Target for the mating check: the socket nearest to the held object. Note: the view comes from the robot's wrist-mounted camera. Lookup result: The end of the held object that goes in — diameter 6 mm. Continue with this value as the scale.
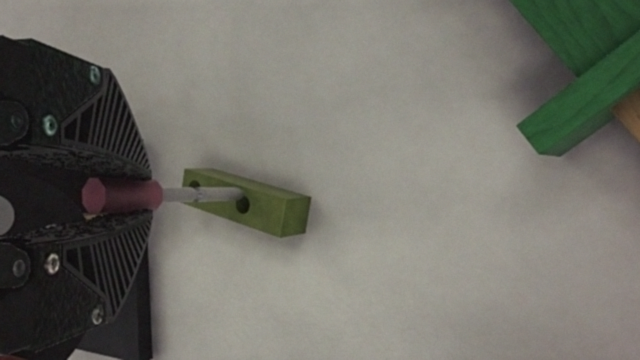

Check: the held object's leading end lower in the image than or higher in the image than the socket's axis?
Higher
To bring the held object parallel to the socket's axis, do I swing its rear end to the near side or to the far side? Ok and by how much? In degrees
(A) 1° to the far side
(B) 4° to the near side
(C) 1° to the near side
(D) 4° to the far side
D
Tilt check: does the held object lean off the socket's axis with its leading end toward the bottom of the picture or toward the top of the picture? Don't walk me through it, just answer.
Down
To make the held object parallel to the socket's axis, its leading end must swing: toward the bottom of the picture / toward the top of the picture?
Up
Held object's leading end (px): (241, 194)
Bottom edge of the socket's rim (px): (243, 214)
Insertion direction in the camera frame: [0.55, -0.02, 0.83]
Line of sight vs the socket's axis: 42°
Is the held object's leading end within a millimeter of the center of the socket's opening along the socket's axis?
Yes
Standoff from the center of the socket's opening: 0.5 mm
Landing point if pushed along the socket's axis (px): (242, 193)
